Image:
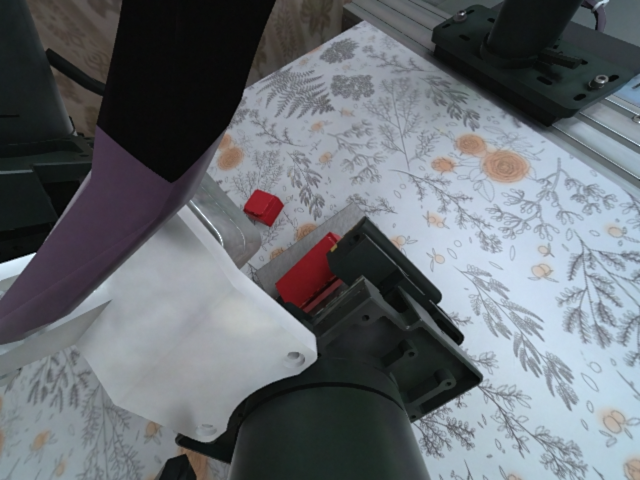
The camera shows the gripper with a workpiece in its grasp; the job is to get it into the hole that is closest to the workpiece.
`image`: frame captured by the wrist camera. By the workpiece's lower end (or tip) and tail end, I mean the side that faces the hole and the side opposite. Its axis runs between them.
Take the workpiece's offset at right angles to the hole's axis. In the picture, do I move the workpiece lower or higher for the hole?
Move it higher in the picture.
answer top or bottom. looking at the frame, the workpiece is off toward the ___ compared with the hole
bottom
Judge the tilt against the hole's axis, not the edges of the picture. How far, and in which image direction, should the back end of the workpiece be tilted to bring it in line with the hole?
14.2° to the right
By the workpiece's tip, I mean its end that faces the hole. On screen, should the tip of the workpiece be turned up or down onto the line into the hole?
down
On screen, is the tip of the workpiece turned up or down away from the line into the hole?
up
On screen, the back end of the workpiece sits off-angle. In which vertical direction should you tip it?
Up
